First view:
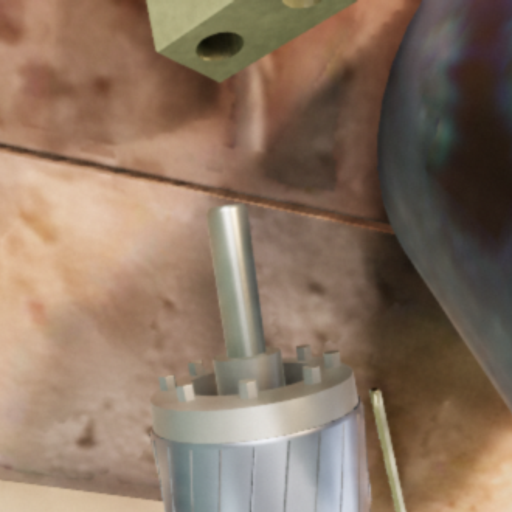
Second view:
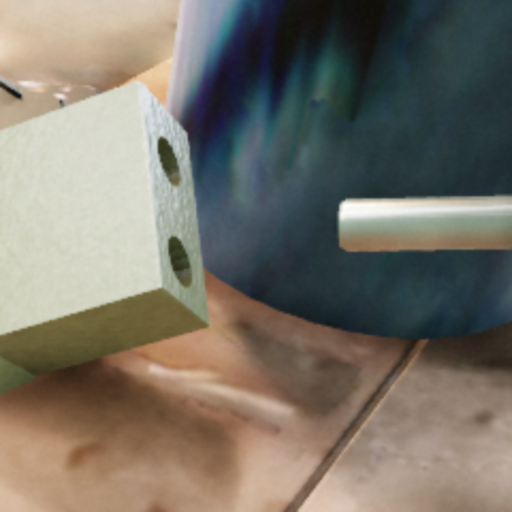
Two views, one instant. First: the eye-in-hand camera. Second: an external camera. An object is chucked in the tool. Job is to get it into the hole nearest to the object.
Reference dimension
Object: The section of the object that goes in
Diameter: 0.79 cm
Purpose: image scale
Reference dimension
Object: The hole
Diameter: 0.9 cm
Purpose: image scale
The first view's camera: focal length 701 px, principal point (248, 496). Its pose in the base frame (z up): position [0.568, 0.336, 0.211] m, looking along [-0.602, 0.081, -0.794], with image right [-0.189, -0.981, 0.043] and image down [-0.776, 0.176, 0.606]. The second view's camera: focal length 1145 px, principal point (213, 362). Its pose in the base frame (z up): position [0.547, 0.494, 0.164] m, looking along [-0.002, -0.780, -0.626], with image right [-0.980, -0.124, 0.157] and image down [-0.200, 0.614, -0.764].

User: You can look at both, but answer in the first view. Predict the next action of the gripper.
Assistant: Tilt the object's rear end 2.7° to the right and 16.1° nearer to the camera, pivoting on its leading end. Move the object 4.2 mm to the right. Then slide it straight in.
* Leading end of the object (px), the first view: (225, 206)
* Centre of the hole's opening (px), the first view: (219, 47)
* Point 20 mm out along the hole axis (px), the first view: (239, 156)
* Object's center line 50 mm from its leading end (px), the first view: (261, 456)
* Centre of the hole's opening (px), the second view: (180, 261)
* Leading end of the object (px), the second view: (340, 225)
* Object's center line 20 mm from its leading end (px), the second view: (473, 223)
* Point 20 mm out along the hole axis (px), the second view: (292, 227)
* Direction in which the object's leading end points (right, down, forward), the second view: [-0.98, -0.01, 0.22]
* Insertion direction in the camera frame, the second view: [-0.91, 0.24, 0.34]
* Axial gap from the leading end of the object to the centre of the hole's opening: 28.4 mm
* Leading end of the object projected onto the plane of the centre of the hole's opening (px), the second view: (175, 274)
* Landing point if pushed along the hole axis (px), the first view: (197, 51)
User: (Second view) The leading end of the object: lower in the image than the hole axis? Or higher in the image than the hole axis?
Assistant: Lower
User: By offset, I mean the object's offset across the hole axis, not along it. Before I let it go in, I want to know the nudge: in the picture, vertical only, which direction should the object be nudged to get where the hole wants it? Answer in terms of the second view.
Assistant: Up
